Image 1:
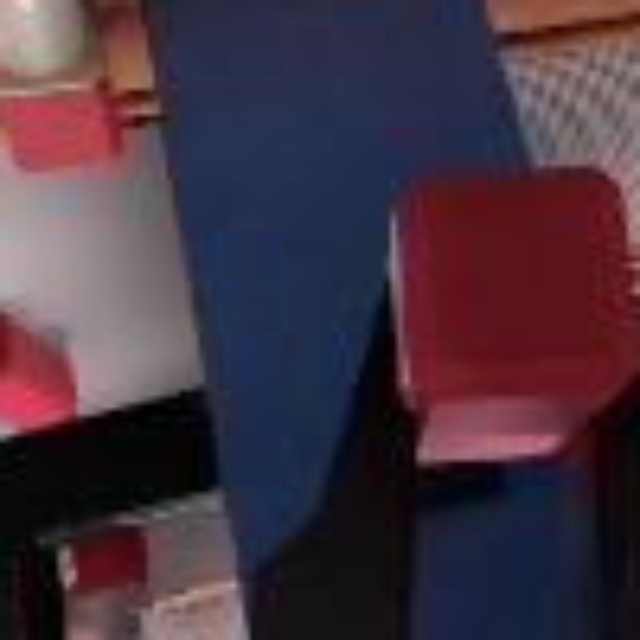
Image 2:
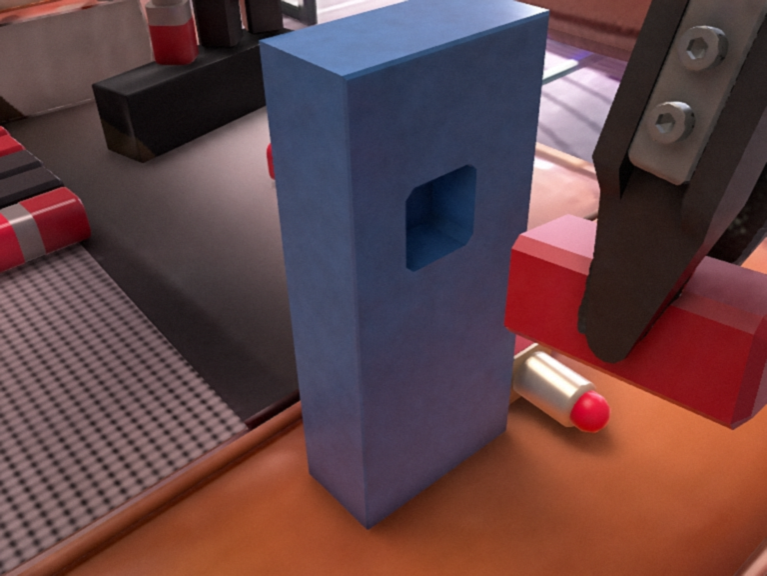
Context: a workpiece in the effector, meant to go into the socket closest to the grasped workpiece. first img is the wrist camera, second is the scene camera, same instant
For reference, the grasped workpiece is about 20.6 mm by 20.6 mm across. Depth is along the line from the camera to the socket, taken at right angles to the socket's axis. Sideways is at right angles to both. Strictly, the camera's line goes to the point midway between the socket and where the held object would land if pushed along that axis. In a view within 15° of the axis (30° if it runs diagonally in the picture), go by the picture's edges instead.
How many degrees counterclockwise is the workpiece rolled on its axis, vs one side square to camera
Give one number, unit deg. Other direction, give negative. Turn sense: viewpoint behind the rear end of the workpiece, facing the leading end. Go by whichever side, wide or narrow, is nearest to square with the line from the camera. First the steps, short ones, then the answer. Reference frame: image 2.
Across its leading end, its midline runs from [533, 318] to [544, 223]
Square to the camera, that would run from [520, 320] to [558, 223]
So it's rolled about 28° counterclockwise
=> 28
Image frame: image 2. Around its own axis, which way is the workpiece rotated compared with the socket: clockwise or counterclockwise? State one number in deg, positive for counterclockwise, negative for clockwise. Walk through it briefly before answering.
Across its leading end, its midline runs from [533, 318] to [544, 223]
Matched to the socket, that would run from [538, 315] to [540, 226]
So it's rolled about 8° clockwise
=> -8
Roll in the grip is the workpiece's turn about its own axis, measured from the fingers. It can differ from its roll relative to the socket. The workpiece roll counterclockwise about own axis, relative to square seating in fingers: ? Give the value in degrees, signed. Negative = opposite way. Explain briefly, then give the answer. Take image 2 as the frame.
Across its leading end, its midline runs from [533, 318] to [544, 223]
Square in the fingers, that would run from [530, 319] to [548, 222]
So it's rolled about 7° counterclockwise
=> 7
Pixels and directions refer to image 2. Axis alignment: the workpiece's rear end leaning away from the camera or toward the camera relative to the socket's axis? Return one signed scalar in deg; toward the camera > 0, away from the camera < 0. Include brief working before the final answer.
If it were straight, the workpiece would be seen about 61° from end-on
It's seen about 61° from end-on
Its rear end leans 61 - 61 = 0°
=> 0
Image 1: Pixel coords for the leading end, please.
[473, 374]
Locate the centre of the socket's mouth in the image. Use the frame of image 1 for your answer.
[441, 432]
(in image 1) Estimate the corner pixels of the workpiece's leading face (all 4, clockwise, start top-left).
[383, 297], [547, 288], [564, 452], [394, 465]
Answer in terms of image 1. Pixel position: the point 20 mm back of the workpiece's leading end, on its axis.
[489, 339]
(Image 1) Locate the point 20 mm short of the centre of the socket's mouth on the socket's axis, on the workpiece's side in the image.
[460, 393]
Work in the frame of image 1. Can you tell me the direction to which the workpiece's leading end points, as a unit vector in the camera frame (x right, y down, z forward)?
[-0.10, 0.30, 0.95]
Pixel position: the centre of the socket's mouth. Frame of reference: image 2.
[441, 218]
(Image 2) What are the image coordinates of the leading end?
[539, 272]
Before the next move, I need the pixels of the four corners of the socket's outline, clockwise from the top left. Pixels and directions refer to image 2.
[405, 191], [477, 160], [472, 241], [406, 276]
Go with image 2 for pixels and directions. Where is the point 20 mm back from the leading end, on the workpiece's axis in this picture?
[630, 306]
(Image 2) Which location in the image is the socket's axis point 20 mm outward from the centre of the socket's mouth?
[509, 255]
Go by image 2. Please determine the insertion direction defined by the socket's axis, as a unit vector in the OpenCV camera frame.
[-0.65, -0.43, 0.62]
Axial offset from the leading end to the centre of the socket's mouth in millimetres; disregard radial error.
28.2 mm
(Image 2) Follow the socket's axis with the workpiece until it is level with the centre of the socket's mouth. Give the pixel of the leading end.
[440, 218]
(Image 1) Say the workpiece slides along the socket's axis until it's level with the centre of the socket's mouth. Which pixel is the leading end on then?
[444, 432]
